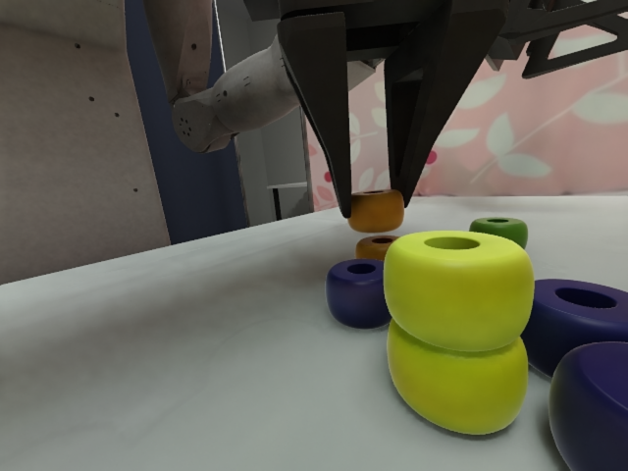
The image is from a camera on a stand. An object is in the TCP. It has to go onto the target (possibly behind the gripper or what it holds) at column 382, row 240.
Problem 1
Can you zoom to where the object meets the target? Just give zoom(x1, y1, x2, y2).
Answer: zoom(330, 160, 440, 270)
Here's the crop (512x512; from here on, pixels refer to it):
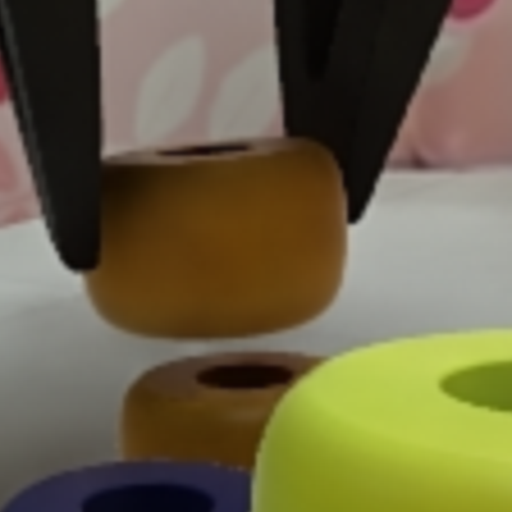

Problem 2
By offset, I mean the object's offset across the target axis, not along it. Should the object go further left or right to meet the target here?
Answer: right

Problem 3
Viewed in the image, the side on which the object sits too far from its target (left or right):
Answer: Left
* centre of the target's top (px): x=244, y=375
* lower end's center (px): x=213, y=316
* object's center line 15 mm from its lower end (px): x=206, y=182
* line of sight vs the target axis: 75 degrees
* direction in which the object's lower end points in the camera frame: [0.11, 0.97, 0.24]
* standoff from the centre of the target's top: 6 mm
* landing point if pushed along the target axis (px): x=215, y=369
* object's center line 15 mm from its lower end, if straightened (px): x=208, y=182
